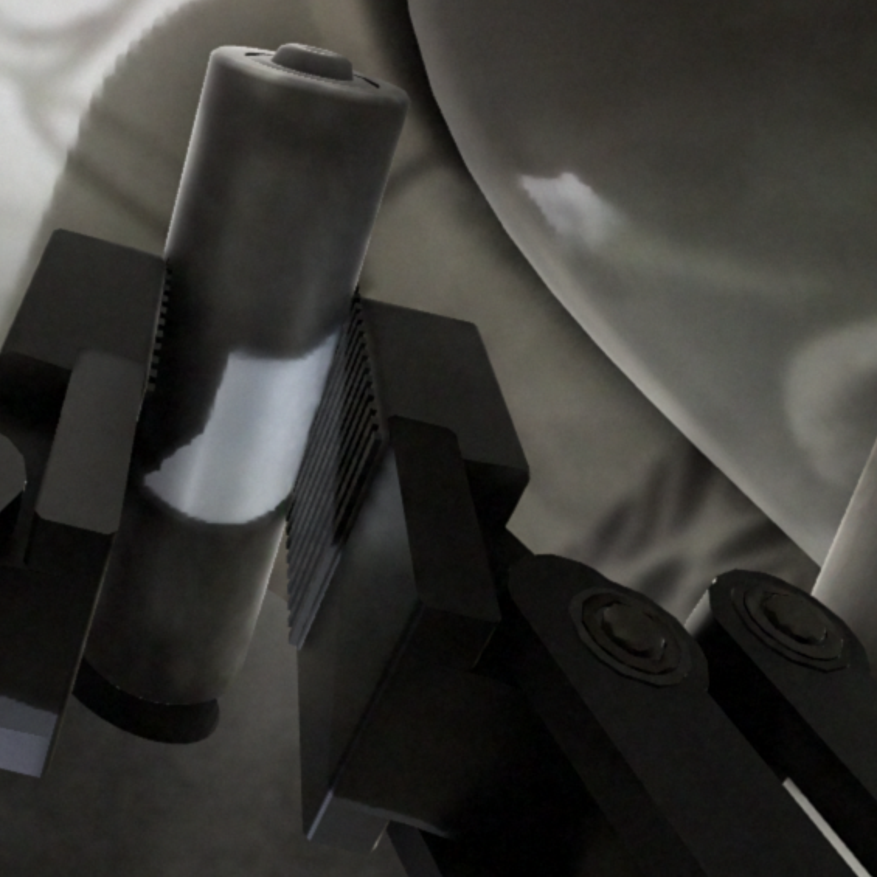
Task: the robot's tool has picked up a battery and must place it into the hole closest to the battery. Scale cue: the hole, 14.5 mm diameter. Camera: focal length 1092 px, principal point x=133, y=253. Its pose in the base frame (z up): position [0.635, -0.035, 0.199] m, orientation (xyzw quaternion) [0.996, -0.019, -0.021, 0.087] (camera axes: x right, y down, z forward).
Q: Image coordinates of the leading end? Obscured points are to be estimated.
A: x=157, y=647
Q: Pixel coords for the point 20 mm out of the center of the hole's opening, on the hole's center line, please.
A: x=235, y=459
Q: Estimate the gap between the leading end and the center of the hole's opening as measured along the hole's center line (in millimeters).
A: 3.1
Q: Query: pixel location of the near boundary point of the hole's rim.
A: x=114, y=726
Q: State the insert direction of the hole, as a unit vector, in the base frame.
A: [-0.42, -0.91, 0.00]
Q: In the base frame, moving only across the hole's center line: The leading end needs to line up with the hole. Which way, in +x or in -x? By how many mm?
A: 0.5 mm -x
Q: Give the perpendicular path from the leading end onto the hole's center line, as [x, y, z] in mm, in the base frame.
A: [-0.5, 0.2, 0.1]
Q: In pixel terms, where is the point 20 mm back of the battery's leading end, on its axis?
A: x=217, y=425
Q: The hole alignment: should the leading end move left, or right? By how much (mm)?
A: 0.6 mm left
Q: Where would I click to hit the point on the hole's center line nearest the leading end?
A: x=150, y=645
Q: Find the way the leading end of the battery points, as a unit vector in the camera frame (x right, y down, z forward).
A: [-0.21, 0.93, 0.30]
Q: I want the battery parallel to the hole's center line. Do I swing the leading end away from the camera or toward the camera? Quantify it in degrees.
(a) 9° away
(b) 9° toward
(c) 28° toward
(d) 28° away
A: b
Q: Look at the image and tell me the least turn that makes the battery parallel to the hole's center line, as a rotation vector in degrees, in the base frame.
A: [-7, 3, -10]
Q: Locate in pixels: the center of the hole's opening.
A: x=135, y=679
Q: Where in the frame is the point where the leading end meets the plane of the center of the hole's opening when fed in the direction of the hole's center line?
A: x=142, y=680
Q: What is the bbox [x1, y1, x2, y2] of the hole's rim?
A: [51, 621, 219, 744]
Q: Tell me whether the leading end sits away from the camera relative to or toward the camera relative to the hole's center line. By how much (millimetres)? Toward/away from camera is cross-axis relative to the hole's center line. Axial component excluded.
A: 0.2 mm away
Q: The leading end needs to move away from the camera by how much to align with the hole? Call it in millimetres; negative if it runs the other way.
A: -0.2
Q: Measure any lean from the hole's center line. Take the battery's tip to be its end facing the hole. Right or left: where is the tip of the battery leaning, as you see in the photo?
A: right
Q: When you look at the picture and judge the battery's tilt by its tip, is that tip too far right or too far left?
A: The tip is too far right.
